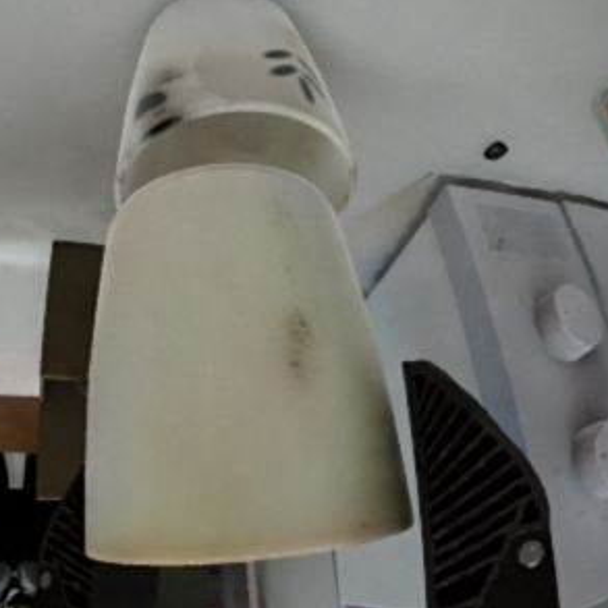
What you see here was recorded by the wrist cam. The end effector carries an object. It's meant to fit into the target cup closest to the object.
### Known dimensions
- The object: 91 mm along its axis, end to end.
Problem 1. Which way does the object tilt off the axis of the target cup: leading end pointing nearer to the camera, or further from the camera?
nearer
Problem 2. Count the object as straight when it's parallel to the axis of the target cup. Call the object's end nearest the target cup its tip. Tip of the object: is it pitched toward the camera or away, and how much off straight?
Toward, 5°
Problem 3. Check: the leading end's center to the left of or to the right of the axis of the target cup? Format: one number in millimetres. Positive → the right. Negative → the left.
-5.8
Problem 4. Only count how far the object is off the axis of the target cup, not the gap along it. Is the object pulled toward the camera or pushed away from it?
pulled
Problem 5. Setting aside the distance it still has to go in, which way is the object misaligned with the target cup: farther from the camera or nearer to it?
Nearer
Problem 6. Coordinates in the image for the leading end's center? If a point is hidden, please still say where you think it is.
[221, 227]
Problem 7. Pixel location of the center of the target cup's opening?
[237, 199]
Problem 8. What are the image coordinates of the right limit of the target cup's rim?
[350, 191]
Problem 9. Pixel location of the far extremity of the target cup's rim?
[241, 261]
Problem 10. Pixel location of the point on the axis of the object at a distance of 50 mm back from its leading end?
[236, 389]
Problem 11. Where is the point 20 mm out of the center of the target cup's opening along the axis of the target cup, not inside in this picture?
[242, 248]
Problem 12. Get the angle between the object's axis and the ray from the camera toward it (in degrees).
59 deg
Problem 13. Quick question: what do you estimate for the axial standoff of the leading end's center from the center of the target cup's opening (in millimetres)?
17.2 mm
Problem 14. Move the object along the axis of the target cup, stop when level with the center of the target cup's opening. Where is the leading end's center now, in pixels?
[218, 184]
